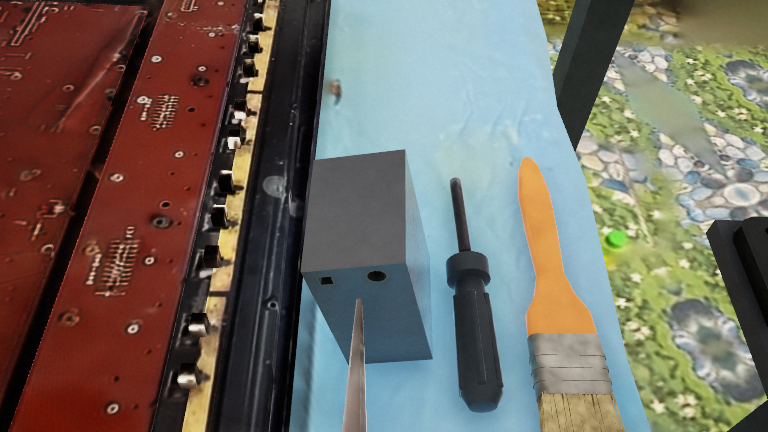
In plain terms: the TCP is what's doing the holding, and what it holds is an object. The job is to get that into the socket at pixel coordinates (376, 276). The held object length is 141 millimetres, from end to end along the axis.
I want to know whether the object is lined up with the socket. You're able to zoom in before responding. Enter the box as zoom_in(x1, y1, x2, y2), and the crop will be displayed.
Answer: zoom_in(280, 250, 430, 400)
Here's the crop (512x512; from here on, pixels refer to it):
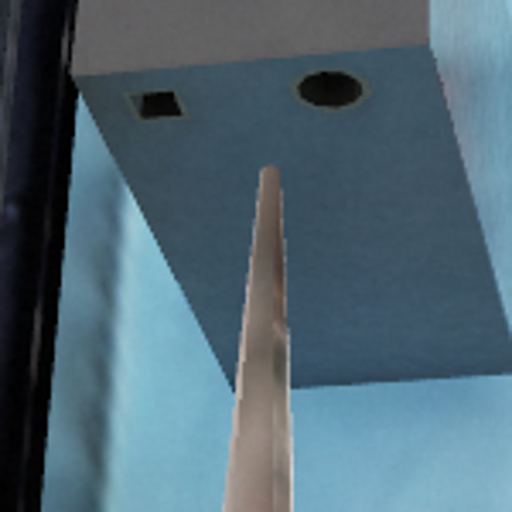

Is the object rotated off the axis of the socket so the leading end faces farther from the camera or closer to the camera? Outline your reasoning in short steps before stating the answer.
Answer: If it were straight, the object would be seen about 59° from end-on
It's seen about 47° from end-on
Its rear end leans 59 - 47 = 12° closer to the camera, so its leading end points farther from the camera
Answer: farther

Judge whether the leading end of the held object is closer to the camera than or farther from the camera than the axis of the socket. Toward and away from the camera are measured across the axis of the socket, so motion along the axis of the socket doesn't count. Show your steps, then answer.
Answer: Leading end at (270, 171), socket at (330, 89)
Gap along the axis ≈ 12.5 mm
Pushed straight in, it lands at (275, 68)
Its miss has a component of 19.1 px closer to the camera
Scale that way ≈ 5.26 px/mm
Offset = 19.1 / 5.26 = 3.6 mm
Answer: closer

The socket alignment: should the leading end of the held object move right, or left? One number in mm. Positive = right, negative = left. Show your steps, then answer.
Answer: Leading end at (270, 171), socket at (330, 89)
Gap along the axis ≈ 12.5 mm
Pushed straight in, it lands at (275, 68)
Its miss has a component of 55.0 px left
Scale that way ≈ 9.48 px/mm
Offset = 55.0 / 9.48 = 5.8 mm
Answer: 5.8

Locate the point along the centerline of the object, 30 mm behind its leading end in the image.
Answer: (261, 414)

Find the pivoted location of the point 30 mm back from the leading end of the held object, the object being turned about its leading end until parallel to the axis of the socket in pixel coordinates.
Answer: (257, 450)
